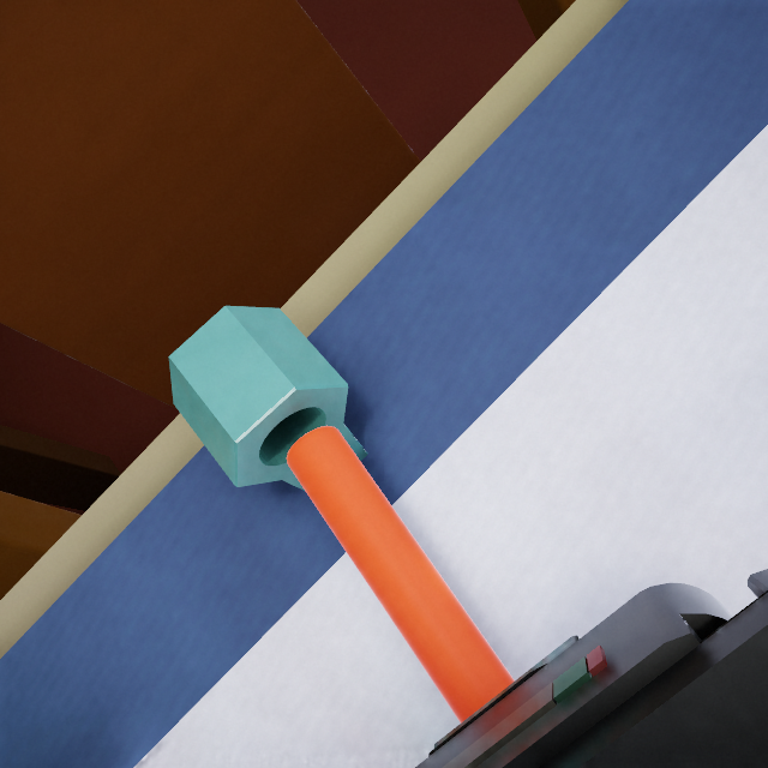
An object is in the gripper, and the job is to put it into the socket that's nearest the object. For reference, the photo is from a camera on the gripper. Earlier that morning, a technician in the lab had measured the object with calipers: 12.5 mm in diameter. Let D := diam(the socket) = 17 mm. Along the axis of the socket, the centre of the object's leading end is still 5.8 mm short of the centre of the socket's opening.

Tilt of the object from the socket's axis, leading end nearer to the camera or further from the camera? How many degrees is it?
Nearer, 3 degrees

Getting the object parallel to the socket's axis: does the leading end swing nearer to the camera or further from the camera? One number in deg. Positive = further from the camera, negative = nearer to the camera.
3

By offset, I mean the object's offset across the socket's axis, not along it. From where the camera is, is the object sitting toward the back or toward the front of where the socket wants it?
front

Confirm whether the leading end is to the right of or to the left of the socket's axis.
Right

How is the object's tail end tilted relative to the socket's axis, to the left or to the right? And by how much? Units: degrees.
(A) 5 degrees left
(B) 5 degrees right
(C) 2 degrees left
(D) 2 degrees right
A

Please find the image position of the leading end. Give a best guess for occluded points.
(310, 443)

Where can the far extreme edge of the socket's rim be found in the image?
(305, 451)

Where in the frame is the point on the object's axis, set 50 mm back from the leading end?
(451, 648)

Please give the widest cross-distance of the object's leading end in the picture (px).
61 px

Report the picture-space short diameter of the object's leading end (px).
25 px

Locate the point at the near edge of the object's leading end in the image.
(302, 433)

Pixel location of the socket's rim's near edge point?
(280, 421)

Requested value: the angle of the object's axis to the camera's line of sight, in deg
65 degrees

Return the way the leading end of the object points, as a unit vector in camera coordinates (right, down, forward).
[-0.55, -0.72, 0.42]

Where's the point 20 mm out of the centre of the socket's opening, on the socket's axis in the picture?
(348, 504)

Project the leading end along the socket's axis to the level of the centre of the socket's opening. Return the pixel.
(295, 424)
